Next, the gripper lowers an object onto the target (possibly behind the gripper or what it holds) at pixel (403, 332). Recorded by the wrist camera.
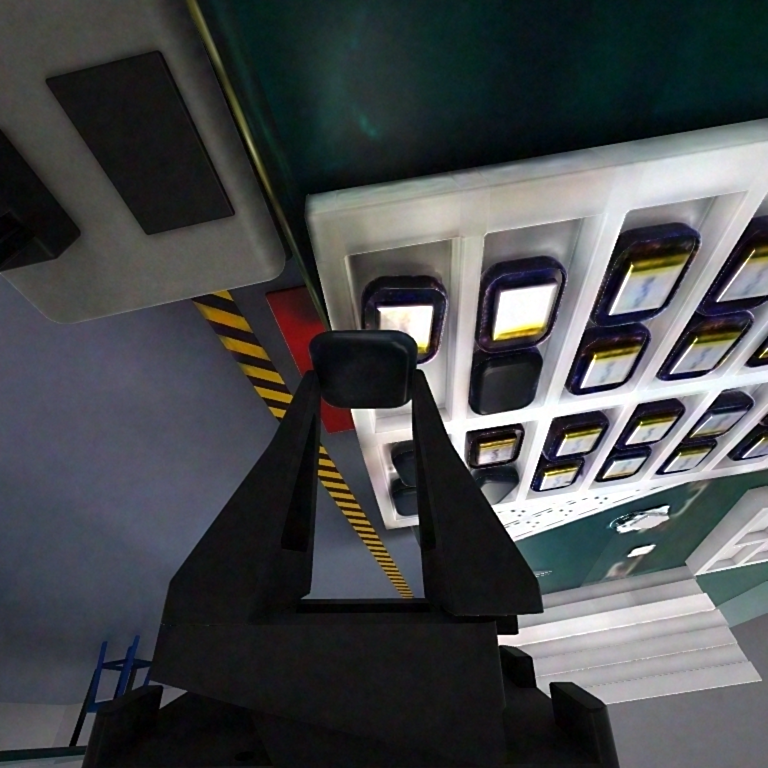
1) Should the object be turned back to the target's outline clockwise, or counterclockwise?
clockwise
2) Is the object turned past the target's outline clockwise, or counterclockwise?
counterclockwise
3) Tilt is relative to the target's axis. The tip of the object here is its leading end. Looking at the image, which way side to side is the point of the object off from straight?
Right
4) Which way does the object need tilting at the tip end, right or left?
Left
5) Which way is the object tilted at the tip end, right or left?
Right
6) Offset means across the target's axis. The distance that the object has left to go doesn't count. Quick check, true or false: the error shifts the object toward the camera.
True
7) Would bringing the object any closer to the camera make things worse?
Yes
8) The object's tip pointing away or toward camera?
toward
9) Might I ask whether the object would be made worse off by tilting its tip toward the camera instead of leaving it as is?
Yes
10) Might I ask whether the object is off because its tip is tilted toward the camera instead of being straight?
Yes
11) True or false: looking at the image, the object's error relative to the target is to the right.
False
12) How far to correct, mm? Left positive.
-18.7 mm
